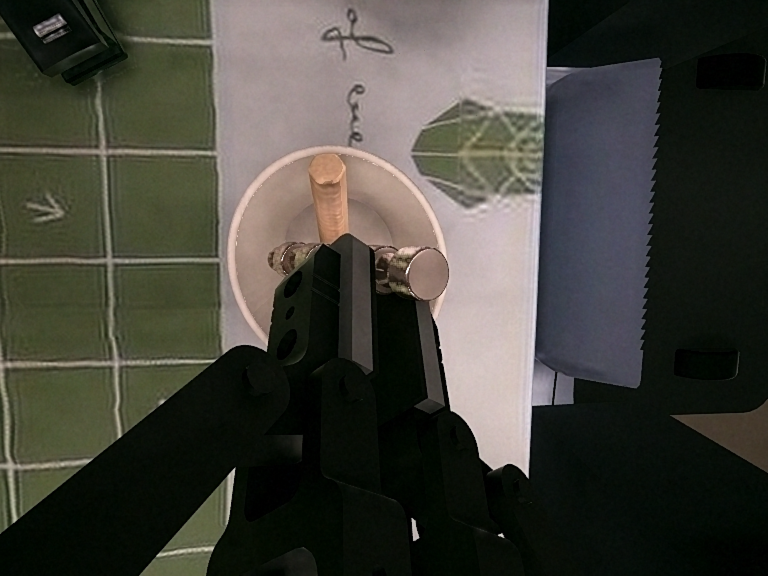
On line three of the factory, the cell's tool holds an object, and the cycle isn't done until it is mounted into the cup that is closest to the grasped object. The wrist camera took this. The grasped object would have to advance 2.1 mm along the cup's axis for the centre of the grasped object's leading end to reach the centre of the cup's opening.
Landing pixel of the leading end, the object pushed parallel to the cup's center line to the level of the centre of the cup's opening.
[279, 258]
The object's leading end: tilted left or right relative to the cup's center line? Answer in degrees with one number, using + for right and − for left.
-28
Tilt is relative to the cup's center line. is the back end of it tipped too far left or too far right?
right
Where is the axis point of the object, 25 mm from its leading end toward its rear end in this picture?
[312, 262]
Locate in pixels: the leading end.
[278, 259]
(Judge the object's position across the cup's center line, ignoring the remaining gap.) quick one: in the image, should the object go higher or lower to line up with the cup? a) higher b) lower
b
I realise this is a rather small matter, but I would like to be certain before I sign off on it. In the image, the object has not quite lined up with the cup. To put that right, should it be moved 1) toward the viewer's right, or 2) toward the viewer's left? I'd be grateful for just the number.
1
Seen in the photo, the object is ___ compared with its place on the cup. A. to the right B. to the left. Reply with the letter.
B
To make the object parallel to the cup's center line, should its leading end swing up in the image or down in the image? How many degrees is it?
2° up
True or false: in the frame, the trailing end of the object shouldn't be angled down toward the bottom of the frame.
False
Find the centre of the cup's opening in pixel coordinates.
[337, 266]
